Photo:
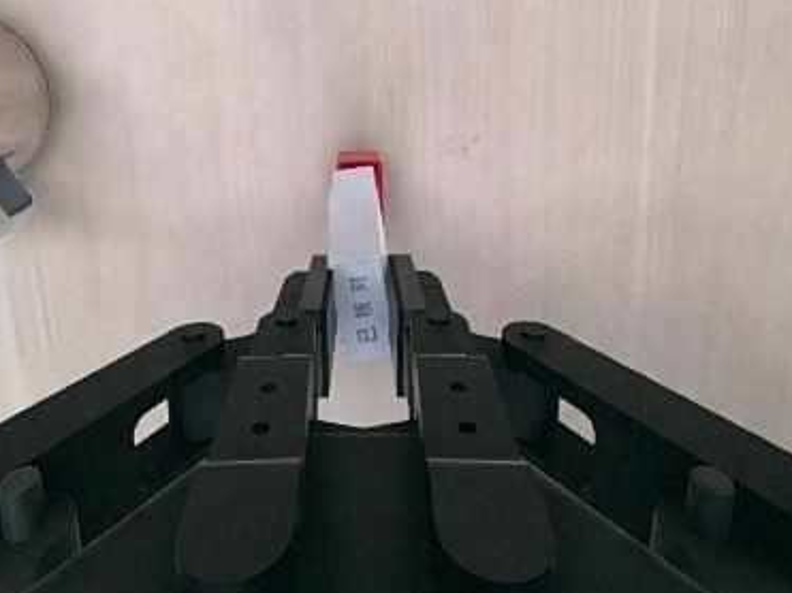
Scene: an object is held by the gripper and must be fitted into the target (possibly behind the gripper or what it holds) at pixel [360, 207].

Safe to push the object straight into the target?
No. Swing the object's rear end 11° towards the camera, pivoting on its leading end. Twist it 8° clockwise, as seen from its rear end. Then slide it straight in.
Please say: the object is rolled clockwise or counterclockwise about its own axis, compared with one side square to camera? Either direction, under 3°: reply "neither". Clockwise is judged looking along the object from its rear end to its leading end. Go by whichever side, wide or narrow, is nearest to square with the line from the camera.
Counterclockwise
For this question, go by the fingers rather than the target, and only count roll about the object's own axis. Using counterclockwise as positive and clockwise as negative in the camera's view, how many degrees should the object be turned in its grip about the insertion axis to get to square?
-9°
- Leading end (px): [359, 209]
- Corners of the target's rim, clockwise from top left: [339, 163], [380, 162], [381, 249], [341, 250]
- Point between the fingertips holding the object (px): [362, 296]
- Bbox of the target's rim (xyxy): [339, 162, 381, 250]
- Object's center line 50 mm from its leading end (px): [362, 287]
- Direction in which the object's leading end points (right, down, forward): [-0.01, -0.38, 0.92]
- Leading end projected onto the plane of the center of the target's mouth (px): [359, 206]
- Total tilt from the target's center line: 11°
